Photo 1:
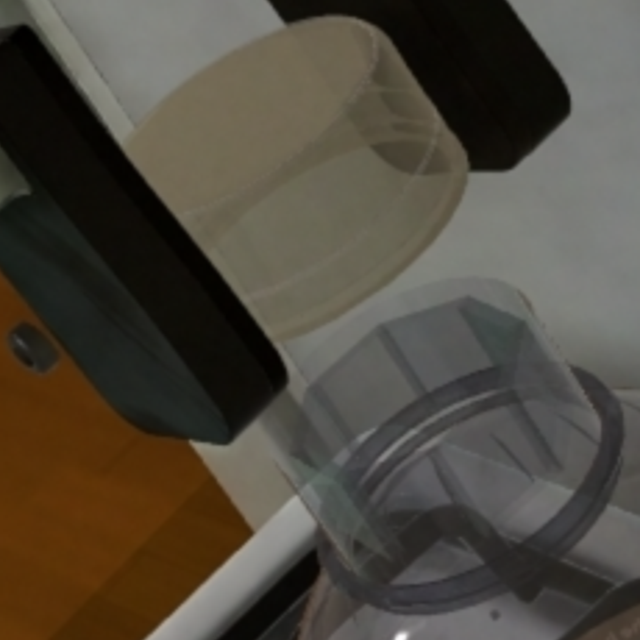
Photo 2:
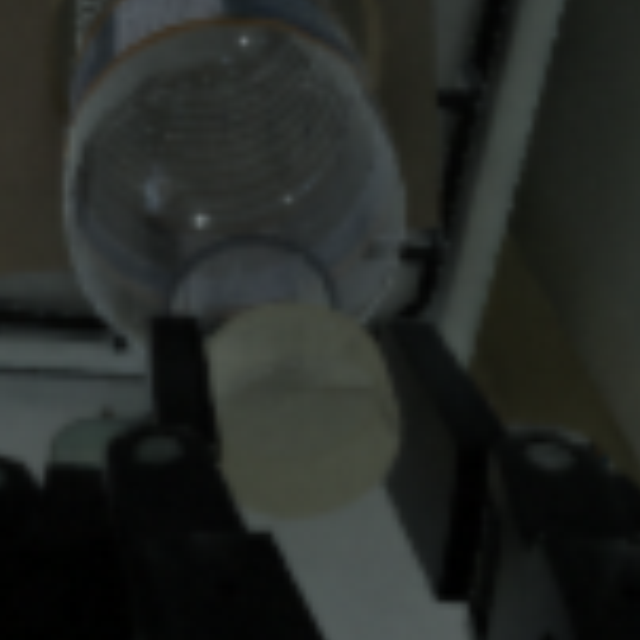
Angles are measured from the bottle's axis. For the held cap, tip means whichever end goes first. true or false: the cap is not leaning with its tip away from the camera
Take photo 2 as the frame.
false
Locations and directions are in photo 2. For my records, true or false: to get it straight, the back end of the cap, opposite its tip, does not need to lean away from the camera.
False
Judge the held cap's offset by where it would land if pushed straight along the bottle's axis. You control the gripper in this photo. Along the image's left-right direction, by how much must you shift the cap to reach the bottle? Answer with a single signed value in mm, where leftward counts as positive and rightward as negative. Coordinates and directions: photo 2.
+3.5 mm
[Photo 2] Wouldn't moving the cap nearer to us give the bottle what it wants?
No
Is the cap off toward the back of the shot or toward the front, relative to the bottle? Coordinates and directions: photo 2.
Toward the front
